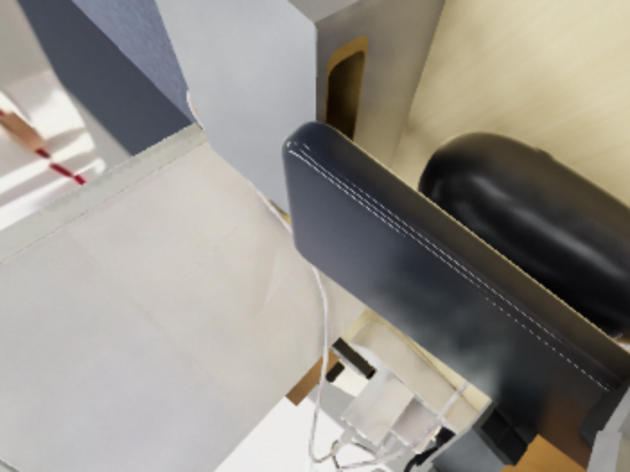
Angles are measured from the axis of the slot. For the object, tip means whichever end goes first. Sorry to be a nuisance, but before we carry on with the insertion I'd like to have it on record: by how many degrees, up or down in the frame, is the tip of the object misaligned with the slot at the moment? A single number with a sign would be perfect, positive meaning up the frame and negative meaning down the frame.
-4°
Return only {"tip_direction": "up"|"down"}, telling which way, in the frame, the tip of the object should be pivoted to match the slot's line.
{"tip_direction": "up"}
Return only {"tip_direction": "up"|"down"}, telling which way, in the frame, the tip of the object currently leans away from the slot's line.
{"tip_direction": "down"}
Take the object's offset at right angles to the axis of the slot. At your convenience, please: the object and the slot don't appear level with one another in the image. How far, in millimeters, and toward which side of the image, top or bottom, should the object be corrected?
Toward the top, 19 mm
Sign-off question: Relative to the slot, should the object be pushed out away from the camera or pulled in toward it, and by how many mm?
Out away from the camera, 6 mm
